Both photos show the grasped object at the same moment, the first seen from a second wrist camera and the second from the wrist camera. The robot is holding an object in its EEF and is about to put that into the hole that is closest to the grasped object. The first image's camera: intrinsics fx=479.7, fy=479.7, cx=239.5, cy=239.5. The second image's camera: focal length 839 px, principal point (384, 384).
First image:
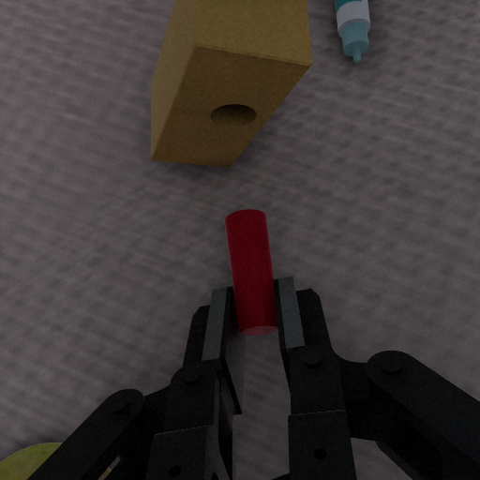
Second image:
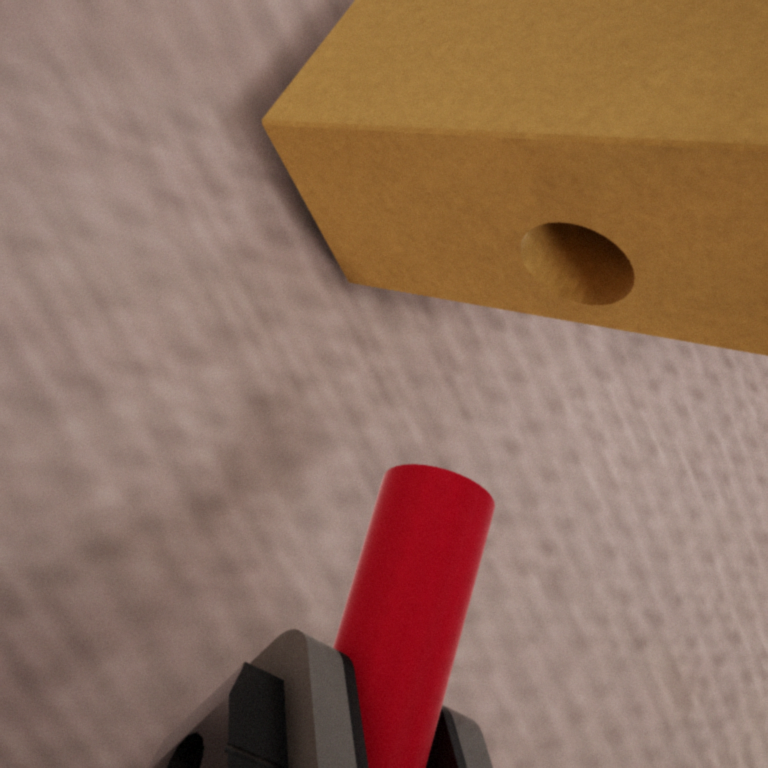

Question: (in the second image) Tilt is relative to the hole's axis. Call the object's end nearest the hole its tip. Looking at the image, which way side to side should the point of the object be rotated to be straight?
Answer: Right
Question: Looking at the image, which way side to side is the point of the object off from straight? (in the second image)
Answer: Left
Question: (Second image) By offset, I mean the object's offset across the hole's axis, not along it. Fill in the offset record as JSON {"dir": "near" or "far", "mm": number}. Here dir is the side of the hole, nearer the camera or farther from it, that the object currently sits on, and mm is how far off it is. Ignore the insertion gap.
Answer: {"dir": "far", "mm": 6.9}
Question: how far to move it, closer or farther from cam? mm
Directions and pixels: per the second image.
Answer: closer, 6.9 mm
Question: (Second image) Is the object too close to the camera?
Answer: No.
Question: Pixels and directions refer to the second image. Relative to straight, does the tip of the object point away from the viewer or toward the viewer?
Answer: away
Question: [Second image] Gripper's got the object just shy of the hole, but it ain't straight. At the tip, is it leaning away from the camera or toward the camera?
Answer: Away
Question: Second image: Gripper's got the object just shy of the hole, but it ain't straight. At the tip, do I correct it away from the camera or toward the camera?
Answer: Toward
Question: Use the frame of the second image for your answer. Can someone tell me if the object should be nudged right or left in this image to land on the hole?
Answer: It should be nudged right.
